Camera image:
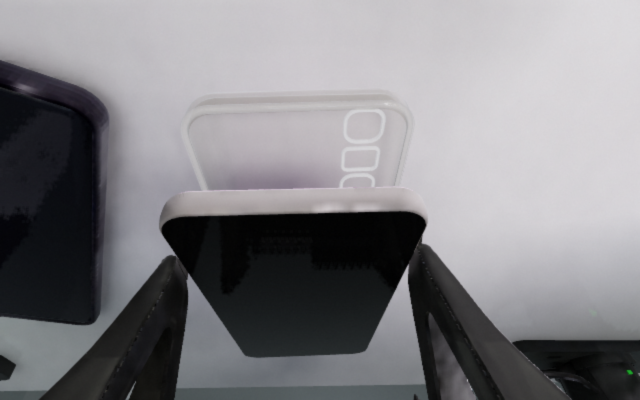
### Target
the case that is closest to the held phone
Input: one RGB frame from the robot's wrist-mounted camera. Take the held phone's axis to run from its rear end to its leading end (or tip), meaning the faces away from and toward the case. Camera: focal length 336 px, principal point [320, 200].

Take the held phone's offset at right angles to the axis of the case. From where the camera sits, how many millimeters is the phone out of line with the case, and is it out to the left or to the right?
2.0 mm, to the left

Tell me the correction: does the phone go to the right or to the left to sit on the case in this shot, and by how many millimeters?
To the right, 2.0 millimeters

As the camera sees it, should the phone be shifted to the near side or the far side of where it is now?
the near side

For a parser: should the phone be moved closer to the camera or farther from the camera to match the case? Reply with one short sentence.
It should be moved closer to the camera.

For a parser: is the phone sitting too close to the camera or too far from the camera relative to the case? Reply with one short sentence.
It is too far from the camera.

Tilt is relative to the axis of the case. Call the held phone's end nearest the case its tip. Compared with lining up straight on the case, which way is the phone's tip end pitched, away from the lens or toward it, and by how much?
Toward the lens, 5°

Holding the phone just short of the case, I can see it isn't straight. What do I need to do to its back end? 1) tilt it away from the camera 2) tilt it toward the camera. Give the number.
2
